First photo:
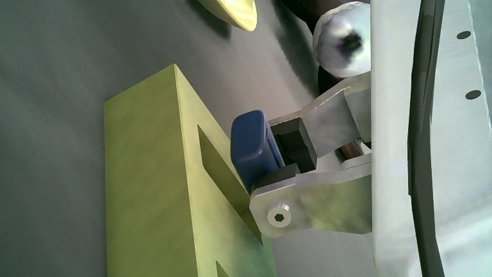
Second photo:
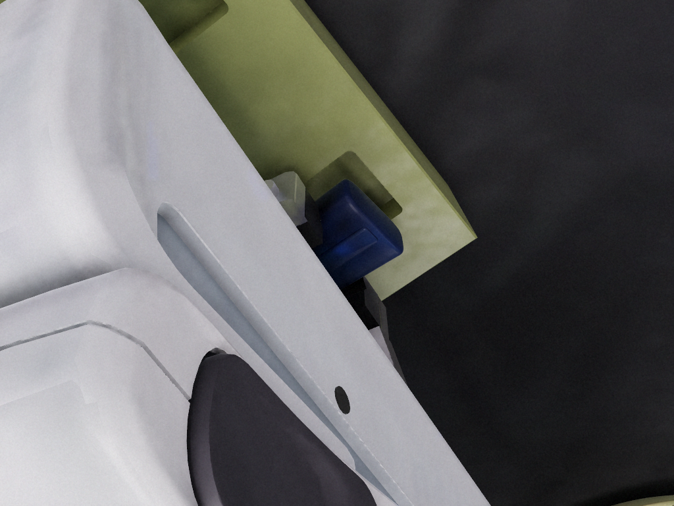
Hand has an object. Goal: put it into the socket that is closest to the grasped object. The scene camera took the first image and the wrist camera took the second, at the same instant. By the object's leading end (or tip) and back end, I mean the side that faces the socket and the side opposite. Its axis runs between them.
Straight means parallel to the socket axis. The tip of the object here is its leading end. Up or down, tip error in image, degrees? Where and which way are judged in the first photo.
Up 13.3°
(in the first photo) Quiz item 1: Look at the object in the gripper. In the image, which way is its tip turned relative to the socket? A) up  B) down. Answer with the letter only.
A
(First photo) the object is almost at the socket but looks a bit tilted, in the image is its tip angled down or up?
its tip is angled up.
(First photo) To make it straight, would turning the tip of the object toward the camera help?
Yes
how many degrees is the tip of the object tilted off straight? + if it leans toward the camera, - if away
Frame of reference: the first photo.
-2.7°
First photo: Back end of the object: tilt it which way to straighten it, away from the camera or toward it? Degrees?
Away from the camera, 2.7°
